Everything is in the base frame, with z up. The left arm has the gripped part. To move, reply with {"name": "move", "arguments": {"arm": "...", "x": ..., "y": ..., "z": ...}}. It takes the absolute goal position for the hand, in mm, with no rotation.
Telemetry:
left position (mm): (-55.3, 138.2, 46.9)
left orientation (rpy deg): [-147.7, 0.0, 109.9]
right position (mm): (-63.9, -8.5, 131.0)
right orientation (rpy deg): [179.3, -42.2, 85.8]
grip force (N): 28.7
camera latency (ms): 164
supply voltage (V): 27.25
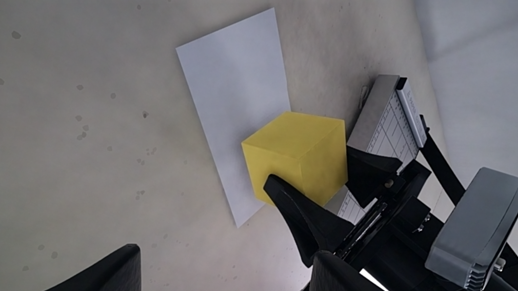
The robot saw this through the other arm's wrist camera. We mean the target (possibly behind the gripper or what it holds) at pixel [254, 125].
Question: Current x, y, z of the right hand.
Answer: (-63.9, -8.5, 131.0)
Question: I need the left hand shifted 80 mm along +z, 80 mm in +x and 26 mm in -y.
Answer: {"name": "move", "arguments": {"arm": "left", "x": 24.7, "y": 112.2, "z": 126.9}}
